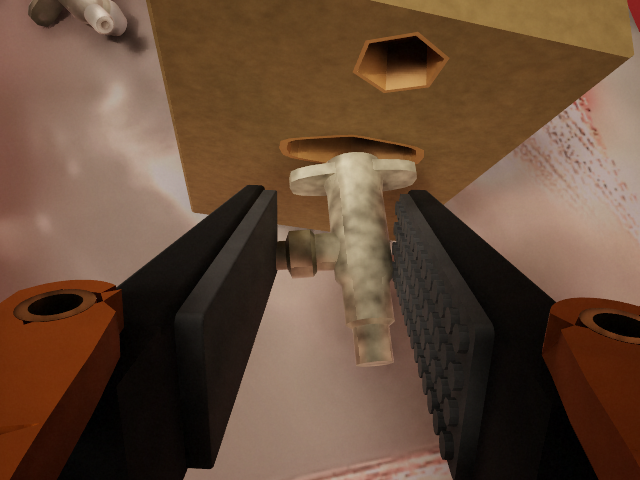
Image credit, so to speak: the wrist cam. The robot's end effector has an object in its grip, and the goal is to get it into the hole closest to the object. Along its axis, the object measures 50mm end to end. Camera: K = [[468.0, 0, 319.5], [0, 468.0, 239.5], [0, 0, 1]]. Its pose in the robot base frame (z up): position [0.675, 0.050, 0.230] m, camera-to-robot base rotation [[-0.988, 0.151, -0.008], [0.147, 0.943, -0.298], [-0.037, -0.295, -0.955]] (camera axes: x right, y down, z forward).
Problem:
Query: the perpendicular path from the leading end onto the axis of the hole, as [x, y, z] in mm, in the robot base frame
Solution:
[0.5, -0.1, 0.4]
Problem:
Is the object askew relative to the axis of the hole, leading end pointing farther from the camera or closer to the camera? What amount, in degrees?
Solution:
farther, 5°
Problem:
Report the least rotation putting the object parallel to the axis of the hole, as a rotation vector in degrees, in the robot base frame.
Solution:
[-5, 1, -10]
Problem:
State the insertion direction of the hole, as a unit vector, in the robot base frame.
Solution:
[-0.23, -0.97, 0.00]
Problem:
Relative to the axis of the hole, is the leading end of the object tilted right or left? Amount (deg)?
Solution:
left, 9°
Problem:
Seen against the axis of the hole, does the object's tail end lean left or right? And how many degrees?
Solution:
right, 9°
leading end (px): (351, 168)
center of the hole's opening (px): (350, 152)
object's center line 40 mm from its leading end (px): (369, 321)
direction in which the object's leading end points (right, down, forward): [-0.08, -0.92, 0.37]
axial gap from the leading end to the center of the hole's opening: 4.2 mm
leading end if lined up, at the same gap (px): (349, 167)
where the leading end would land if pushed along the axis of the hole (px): (352, 153)
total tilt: 11°
